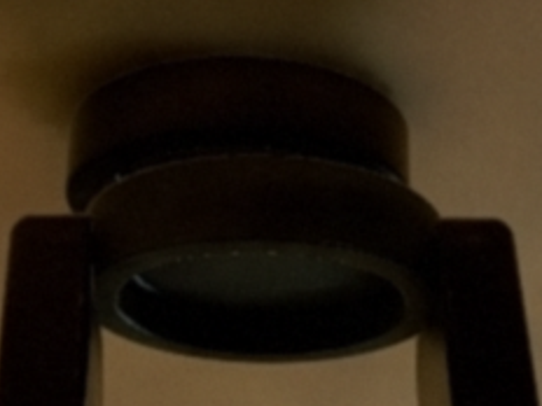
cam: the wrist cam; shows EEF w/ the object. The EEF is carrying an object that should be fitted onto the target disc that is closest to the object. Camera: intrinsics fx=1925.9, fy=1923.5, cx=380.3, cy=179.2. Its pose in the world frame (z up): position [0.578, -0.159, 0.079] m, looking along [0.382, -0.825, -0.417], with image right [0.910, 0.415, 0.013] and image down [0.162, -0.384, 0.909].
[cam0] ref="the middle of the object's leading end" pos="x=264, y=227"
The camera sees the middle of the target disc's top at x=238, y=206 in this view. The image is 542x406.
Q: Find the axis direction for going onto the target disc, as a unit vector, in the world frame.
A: [0.00, 0.00, -1.00]
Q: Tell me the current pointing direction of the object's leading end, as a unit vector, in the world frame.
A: [0.01, 0.02, -1.00]
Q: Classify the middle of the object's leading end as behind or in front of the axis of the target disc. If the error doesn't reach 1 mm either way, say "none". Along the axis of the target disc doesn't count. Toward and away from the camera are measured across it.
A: in front
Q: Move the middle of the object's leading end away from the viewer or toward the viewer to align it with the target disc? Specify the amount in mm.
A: 6.3 mm away
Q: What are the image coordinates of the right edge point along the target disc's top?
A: x=411, y=208
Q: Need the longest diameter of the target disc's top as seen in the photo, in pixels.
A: 344
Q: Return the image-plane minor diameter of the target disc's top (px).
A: 139
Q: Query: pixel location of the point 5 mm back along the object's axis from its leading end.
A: x=263, y=280
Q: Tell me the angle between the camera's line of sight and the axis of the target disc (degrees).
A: 66.2
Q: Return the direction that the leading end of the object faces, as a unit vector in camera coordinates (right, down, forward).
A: [0.00, -0.91, 0.41]
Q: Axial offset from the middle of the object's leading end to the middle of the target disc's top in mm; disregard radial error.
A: 4.8 mm
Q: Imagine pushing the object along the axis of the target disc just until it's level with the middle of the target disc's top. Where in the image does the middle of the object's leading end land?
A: x=265, y=177
